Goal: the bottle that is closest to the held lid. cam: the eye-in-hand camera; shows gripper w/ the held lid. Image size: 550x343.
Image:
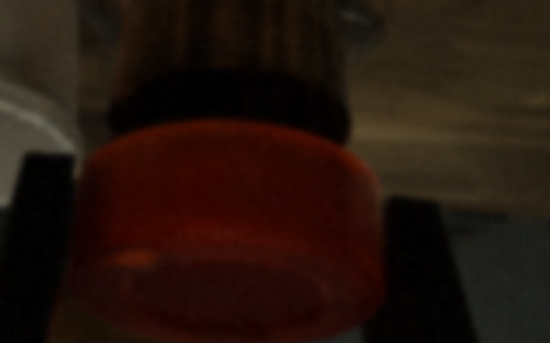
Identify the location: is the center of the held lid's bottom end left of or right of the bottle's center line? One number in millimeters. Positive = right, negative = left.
0.2
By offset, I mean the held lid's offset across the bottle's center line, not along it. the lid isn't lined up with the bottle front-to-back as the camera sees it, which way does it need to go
forward, toward the camera
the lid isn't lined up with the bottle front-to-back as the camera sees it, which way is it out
back, away from the camera
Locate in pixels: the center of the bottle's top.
(228, 127)
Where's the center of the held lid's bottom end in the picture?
(228, 195)
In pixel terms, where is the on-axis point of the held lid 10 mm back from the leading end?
(226, 262)
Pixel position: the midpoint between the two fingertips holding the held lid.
(223, 199)
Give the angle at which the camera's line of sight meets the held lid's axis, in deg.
64
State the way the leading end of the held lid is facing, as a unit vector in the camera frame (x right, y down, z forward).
[0.04, -0.77, 0.63]
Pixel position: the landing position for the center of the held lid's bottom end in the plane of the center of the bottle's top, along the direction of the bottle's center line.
(230, 133)
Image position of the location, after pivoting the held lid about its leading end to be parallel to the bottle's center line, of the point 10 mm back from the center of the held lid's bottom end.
(226, 262)
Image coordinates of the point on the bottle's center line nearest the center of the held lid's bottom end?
(226, 190)
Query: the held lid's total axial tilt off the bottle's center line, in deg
0
